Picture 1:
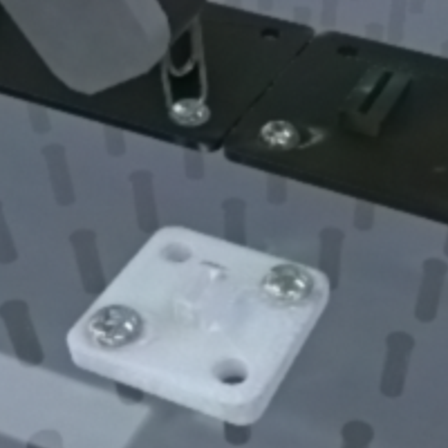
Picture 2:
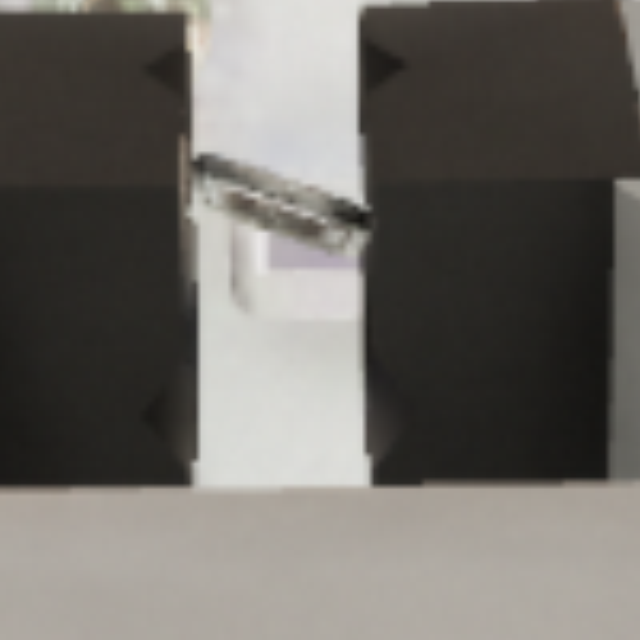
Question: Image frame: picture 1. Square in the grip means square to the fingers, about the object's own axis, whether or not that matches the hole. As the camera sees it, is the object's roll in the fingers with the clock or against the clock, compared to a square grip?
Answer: with the clock

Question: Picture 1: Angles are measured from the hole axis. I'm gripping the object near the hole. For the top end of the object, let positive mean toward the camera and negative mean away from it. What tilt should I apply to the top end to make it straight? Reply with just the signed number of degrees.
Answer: -5

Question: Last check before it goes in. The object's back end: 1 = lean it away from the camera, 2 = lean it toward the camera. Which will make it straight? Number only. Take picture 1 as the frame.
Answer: 1

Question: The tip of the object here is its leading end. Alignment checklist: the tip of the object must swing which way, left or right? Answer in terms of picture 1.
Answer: left

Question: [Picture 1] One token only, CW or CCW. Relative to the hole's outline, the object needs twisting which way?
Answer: CCW

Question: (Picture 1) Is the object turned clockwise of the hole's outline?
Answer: Yes.
